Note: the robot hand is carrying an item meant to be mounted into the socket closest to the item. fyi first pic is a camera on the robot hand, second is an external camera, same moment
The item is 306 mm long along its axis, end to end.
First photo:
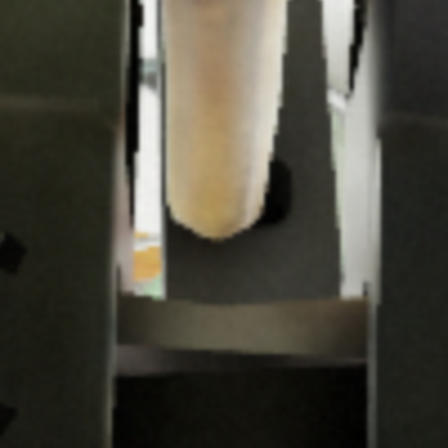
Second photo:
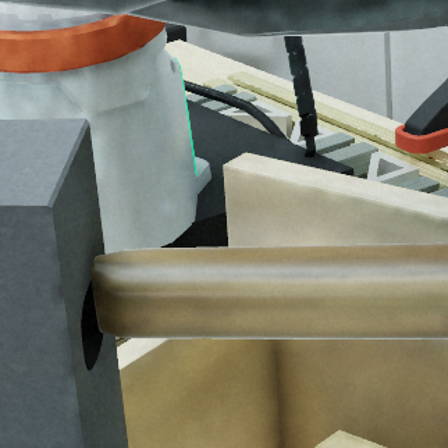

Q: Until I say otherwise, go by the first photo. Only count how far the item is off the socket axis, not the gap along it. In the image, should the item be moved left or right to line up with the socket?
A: Right
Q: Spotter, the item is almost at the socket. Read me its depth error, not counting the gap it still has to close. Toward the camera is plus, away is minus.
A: +3 mm
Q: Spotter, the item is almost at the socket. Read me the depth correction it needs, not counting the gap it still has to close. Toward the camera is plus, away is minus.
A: -3 mm
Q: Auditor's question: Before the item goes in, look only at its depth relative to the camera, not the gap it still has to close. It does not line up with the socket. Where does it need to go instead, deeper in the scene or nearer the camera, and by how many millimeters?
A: Deeper in the scene, 3 mm
